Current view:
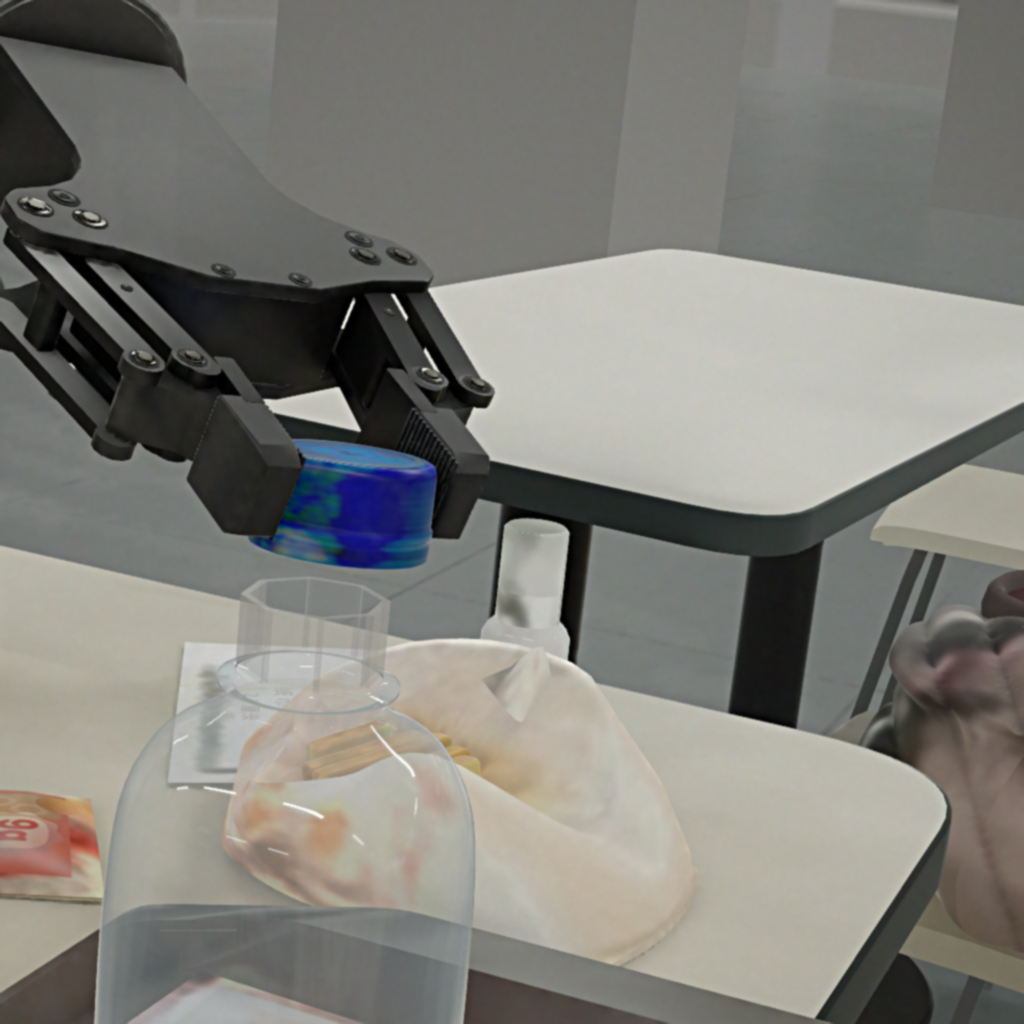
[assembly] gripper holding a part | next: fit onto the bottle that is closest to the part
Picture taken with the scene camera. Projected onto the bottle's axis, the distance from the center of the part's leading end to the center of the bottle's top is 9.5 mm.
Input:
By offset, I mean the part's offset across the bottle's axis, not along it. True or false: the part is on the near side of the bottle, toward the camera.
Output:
True

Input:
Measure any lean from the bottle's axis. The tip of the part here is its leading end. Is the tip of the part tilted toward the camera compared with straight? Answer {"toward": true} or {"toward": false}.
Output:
{"toward": true}

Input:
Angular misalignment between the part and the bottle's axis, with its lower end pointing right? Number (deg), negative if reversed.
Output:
-3

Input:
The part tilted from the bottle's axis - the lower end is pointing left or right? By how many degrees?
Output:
left, 3 deg

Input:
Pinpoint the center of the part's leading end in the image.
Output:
[337, 550]

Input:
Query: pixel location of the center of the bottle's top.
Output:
[316, 597]

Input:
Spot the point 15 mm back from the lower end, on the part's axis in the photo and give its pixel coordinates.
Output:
[348, 465]

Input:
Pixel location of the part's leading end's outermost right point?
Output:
[427, 562]

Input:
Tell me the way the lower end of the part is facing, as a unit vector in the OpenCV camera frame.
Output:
[-0.14, 0.98, 0.15]

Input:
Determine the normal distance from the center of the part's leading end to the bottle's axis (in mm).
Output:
3.9 mm
